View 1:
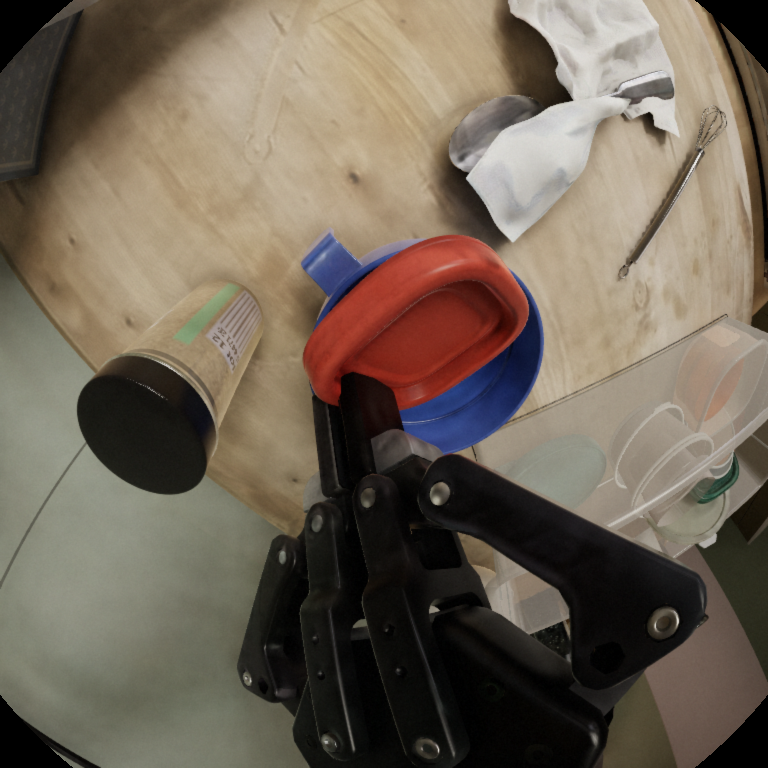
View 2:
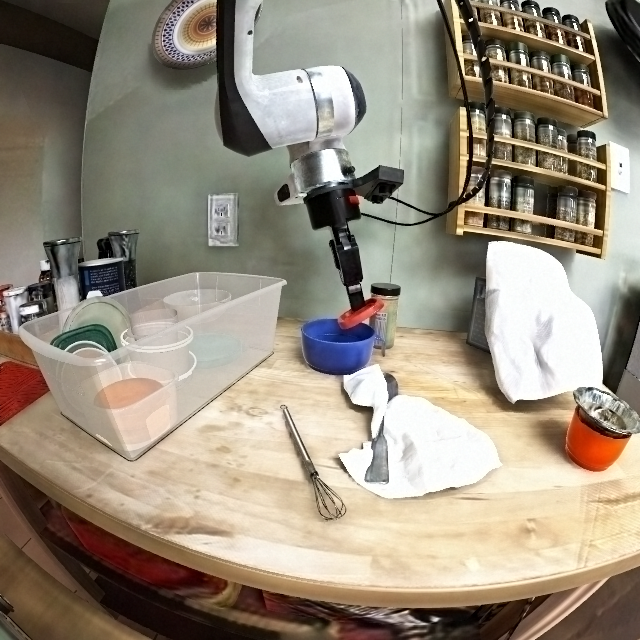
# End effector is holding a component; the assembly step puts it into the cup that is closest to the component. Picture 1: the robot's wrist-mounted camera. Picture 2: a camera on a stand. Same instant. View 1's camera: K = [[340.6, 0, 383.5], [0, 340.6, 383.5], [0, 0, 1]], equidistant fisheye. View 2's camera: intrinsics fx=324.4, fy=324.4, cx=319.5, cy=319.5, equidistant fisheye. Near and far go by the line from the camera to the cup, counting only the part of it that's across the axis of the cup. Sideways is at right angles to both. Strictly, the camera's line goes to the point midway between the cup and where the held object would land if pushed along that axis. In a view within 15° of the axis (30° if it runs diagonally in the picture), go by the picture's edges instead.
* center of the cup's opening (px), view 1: [434, 370]
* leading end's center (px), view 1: [418, 334]
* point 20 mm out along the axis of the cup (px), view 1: [445, 397]
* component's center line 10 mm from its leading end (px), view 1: [431, 359]
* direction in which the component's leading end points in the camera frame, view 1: [-0.37, -0.83, 0.42]
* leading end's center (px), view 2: [360, 315]
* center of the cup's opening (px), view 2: [338, 329]
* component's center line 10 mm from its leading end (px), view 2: [357, 309]
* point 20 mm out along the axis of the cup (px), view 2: [339, 316]
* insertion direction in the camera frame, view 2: [-0.03, 0.95, 0.30]
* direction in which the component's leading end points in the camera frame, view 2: [0.51, 0.84, 0.16]
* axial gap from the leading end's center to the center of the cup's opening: 24.4 mm
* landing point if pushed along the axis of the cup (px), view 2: [359, 332]
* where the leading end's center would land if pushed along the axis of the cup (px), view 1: [406, 309]

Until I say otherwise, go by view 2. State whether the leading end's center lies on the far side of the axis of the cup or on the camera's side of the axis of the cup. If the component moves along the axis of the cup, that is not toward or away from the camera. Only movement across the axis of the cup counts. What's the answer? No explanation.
camera's side

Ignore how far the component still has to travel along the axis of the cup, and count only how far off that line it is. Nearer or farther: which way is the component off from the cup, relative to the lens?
Nearer

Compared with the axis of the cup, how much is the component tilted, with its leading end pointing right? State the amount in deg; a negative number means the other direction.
+33

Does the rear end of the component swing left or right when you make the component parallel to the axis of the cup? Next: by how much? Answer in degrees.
right, 33°

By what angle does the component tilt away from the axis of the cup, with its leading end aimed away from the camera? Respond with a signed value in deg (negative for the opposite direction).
-3

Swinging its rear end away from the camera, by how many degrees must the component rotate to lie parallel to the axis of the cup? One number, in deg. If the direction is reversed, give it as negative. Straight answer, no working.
-3
